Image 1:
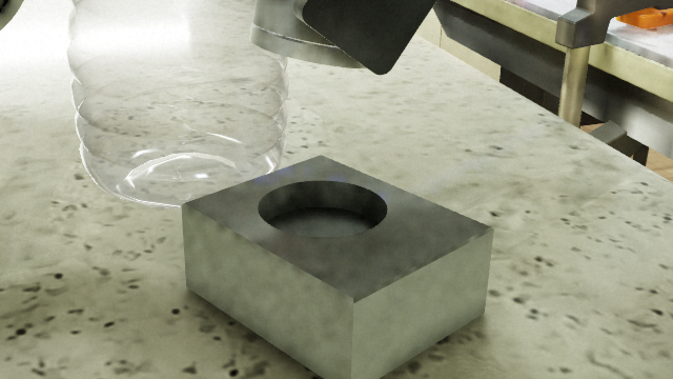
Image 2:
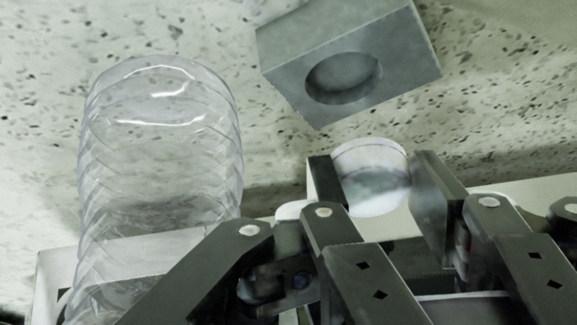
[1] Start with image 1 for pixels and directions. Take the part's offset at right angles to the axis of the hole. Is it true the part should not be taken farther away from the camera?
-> No

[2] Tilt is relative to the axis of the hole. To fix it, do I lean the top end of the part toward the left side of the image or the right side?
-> Left side

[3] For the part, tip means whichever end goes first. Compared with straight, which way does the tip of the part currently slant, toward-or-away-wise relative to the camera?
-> Toward the camera

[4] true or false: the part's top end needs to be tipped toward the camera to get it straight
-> true

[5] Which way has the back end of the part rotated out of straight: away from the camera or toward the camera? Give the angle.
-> Away from the camera, 5.6°

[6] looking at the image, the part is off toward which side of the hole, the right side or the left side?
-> the left side
